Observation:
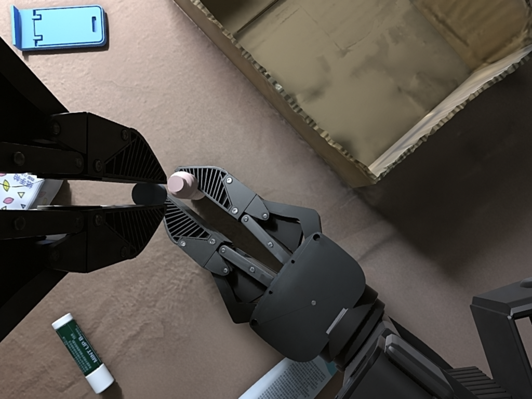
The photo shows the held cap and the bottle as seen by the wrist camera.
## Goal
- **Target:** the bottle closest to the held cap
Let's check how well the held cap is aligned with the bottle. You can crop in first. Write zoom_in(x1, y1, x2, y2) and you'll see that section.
zoom_in(120, 150, 220, 250)
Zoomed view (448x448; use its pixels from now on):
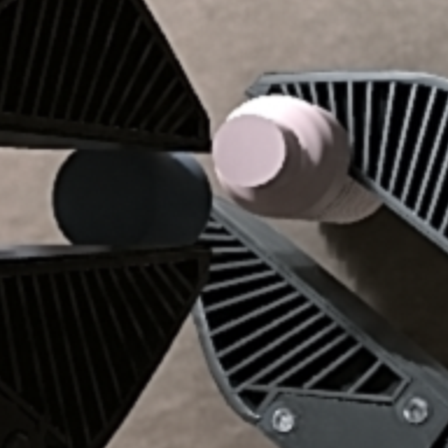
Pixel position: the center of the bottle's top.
(248, 150)
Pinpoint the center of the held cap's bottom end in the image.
(166, 200)
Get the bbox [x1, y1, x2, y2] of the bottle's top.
[212, 113, 285, 186]
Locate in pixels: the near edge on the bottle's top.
(285, 155)
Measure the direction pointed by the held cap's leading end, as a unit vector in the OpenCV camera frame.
[0.25, 0.01, 0.97]
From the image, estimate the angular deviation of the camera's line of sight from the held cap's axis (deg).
33
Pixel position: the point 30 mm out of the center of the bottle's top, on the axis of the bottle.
(187, 136)
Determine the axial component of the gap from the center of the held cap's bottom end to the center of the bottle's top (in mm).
27.2
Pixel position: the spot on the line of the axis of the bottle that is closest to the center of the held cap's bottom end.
(194, 138)
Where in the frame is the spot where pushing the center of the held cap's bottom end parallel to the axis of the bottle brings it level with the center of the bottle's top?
(224, 205)
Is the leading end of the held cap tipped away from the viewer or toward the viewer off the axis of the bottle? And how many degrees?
14° toward
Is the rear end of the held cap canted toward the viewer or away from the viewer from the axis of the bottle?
away
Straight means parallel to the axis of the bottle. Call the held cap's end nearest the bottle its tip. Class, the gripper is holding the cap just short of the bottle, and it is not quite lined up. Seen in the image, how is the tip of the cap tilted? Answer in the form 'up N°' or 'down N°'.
up 2°
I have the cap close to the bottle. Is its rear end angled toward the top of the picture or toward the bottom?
Bottom
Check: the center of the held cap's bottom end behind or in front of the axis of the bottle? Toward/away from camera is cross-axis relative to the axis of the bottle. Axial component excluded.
behind
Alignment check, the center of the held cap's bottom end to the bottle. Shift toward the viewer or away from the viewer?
toward
